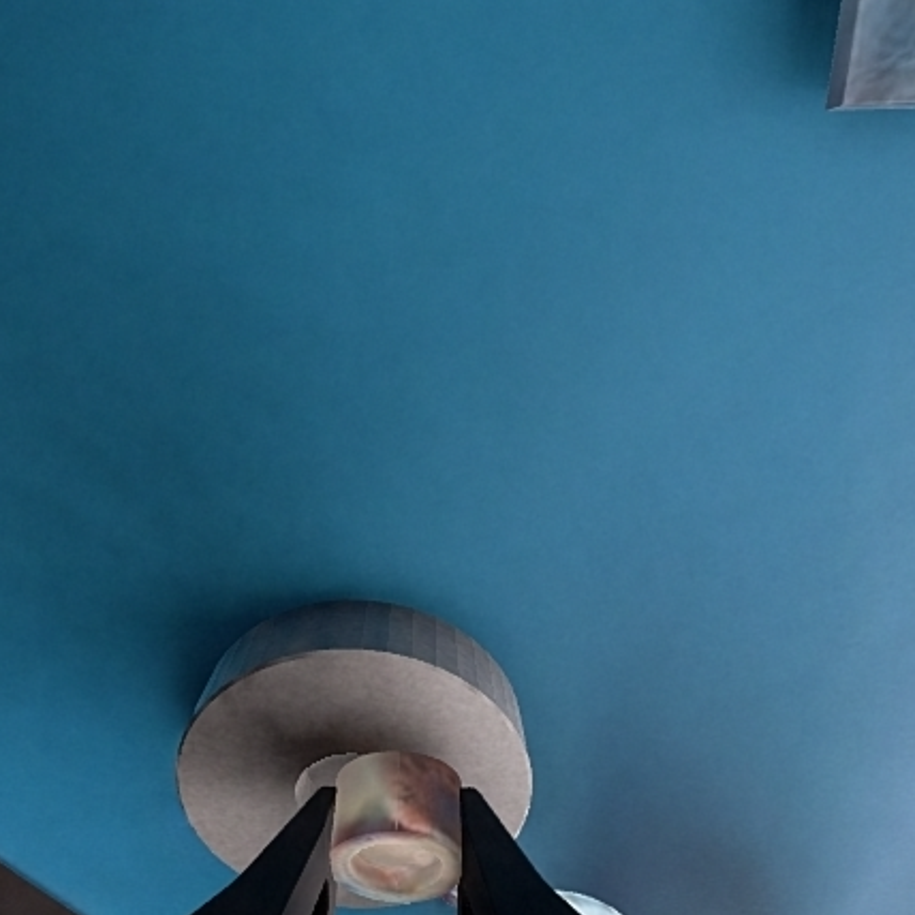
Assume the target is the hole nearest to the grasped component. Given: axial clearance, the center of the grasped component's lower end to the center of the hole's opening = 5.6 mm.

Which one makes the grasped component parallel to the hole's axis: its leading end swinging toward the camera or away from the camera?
away
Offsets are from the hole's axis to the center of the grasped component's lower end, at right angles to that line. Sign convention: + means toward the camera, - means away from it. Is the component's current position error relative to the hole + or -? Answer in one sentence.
The error is +.
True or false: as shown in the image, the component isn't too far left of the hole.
True
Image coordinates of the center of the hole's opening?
(355, 798)
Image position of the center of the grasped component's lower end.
(399, 786)
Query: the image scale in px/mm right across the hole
5.3
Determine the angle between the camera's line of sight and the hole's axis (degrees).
46.6°
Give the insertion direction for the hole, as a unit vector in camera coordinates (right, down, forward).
[-0.01, -0.50, 0.86]
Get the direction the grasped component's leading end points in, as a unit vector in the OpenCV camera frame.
[0.01, -0.69, 0.73]
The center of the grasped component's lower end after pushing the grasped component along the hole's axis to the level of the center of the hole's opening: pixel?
(399, 763)
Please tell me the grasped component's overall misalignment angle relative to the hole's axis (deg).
13.2°
